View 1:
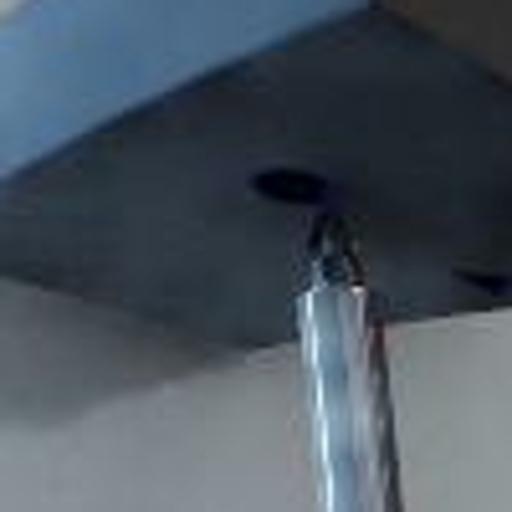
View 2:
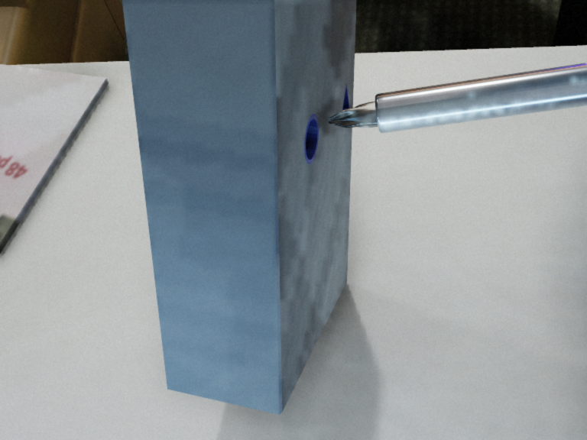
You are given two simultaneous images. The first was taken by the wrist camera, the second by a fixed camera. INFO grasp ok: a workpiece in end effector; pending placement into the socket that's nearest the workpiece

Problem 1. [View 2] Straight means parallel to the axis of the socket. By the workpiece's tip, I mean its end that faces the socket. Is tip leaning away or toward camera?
toward

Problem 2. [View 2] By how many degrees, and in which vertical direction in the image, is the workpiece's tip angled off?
13° down

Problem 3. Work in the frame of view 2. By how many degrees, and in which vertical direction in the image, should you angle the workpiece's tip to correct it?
13° up

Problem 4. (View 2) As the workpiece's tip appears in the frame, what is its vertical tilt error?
Tip tilted down

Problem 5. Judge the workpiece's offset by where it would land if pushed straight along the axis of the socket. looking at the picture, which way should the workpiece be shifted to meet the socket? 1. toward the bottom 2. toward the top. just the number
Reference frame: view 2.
1

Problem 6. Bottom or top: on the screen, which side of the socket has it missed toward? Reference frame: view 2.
top
